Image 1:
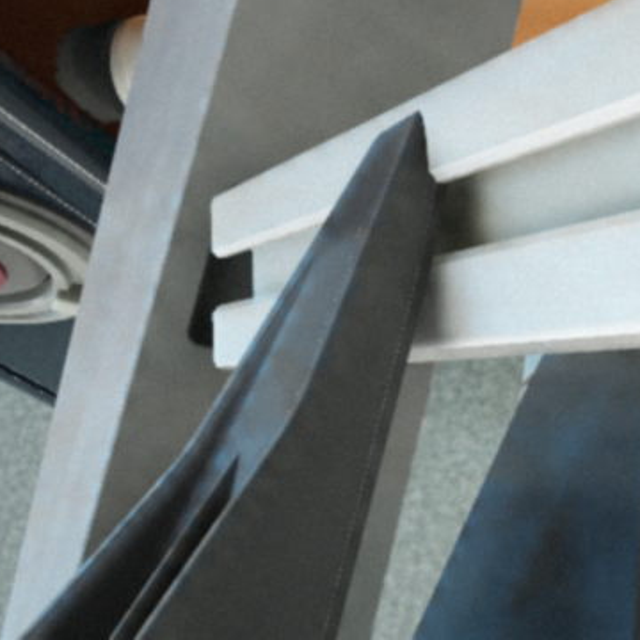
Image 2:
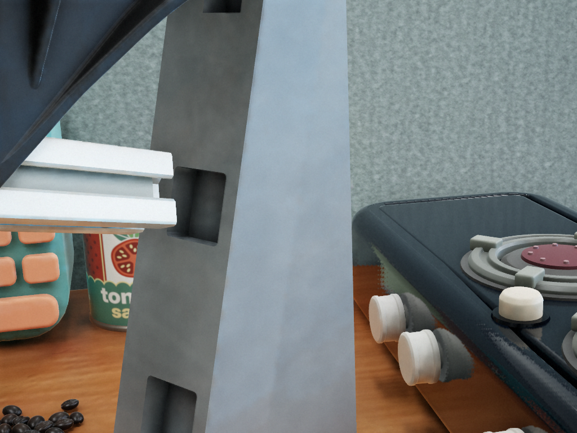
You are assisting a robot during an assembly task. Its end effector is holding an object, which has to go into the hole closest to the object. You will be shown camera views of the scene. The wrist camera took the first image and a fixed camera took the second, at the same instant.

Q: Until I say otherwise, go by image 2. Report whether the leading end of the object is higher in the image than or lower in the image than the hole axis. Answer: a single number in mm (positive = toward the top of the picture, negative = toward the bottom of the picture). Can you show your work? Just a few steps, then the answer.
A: Leading end at [148, 194], hole at [195, 205]
Gap along the axis ≈ 24.4 mm
Pushed straight in, it lands at [207, 199]
Its miss has a component of 7.3 px toward the top of the picture
Scale that way ≈ 3.2 px/mm
Offset = 7.3 / 3.2 = 2.3 mm
=> 2.3
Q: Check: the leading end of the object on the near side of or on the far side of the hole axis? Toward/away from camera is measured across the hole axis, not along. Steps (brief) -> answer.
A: Image 2: leading end at [148, 194], hole at [195, 205]
Image 1: leading end at [298, 280], hole at [285, 282]
Let g be the gap along the axis, d the offset away from image 2's camera, and s the offset downward in image 2
s ≈ -2.3 mm
In image 2 it looks 13.6 mm out along the axis: 0.7 g + 0.71 d = 13.6
In image 1 it looks 1.5 mm out along the axis: 0.28 g + 0.88 d + 0.38 s = 1.5
Solving: g = 24.6 mm, d = -5.1 mm
=> Near side
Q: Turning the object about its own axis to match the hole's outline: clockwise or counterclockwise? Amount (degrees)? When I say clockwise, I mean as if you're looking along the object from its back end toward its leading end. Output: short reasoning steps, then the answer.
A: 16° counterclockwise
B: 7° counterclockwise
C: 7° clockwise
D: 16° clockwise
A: Across its leading end, its midline runs from [146, 158] to [151, 230]
Matched to the hole, that would run from [153, 157] to [144, 230]
So it's rolled about 16° counterclockwise
=> D
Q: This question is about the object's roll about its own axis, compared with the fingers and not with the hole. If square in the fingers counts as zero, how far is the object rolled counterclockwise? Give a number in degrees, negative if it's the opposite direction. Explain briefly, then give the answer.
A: Across its leading end, its midline runs from [146, 158] to [151, 230]
Square in the fingers, that would run from [153, 157] to [144, 230]
So it's rolled about 16° counterclockwise
=> 16
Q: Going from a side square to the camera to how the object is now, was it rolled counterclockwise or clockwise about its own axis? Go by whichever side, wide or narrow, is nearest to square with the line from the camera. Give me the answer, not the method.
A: Counterclockwise
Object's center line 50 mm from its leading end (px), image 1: [445, 245]
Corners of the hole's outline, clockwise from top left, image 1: [228, 180], [381, 226], [342, 382], [184, 341]
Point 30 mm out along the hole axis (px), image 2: [122, 199]
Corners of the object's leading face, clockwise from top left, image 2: [122, 164], [171, 151], [177, 225], [126, 235]
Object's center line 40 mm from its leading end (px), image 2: [31, 185]
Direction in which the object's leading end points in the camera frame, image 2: [0.62, 0.04, 0.78]
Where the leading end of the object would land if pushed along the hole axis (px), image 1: [248, 291]
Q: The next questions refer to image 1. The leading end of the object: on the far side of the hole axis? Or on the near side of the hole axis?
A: Near side
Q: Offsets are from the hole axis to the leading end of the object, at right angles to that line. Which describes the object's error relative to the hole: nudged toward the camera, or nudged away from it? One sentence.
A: It's nudged toward the camera.
